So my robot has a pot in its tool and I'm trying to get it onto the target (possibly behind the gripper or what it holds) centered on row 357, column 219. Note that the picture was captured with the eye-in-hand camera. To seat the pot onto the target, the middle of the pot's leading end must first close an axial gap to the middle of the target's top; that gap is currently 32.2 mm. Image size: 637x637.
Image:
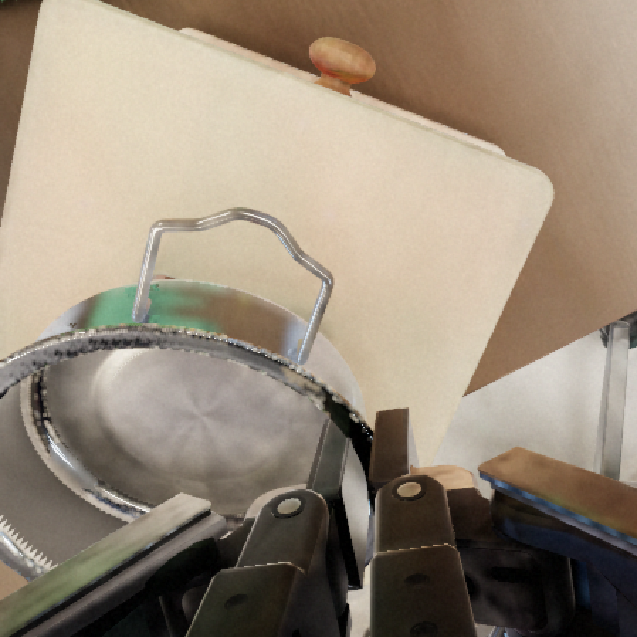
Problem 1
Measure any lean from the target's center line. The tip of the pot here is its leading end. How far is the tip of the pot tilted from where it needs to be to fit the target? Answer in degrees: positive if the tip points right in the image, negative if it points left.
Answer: -5.7°

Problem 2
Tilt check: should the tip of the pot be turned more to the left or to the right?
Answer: right
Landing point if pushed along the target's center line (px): (233, 366)
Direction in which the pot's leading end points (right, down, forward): [-0.01, -0.57, 0.82]

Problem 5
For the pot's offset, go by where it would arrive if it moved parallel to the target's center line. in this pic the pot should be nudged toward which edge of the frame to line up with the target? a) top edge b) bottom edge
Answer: a

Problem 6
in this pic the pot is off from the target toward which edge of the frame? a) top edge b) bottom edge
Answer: b

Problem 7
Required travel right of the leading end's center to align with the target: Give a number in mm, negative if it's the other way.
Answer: -4.3

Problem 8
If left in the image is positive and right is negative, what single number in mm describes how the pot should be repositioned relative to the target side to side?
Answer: +4.3 mm

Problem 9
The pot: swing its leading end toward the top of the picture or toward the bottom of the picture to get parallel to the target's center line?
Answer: Down

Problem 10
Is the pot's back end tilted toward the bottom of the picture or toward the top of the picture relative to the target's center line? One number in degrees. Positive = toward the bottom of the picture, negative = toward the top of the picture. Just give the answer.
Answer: 15.3
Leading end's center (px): (200, 414)
